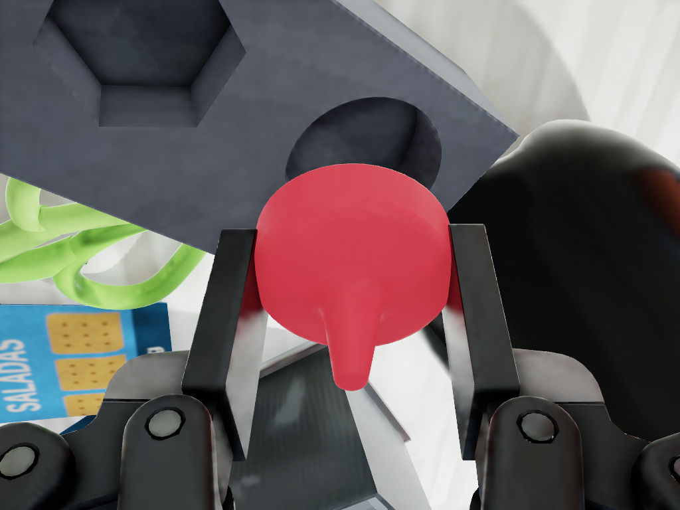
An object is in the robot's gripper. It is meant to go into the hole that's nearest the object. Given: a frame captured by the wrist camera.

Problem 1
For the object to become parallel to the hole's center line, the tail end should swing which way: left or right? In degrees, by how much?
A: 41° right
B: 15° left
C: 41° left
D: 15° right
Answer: D

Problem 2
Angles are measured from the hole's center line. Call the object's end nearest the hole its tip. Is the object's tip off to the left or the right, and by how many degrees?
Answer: The right, 15°

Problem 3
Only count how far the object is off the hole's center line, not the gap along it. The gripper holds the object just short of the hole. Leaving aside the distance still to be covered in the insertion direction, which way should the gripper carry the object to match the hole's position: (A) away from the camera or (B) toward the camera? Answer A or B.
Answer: A

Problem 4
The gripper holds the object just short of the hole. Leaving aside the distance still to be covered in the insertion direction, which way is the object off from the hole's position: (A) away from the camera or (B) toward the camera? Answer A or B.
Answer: B

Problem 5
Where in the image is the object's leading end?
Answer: (353, 243)

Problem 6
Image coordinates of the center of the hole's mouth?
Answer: (364, 171)

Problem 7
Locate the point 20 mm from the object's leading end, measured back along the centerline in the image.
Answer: (352, 317)

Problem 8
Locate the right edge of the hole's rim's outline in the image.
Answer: (439, 137)

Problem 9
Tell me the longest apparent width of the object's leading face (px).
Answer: 196

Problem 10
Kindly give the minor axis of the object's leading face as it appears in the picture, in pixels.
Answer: 146

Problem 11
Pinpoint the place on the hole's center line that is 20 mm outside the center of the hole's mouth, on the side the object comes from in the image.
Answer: (386, 216)

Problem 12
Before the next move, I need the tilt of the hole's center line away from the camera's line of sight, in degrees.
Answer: 38

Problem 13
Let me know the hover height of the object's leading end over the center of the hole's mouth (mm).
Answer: 41.8

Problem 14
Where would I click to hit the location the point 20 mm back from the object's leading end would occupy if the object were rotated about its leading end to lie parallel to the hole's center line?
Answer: (381, 315)
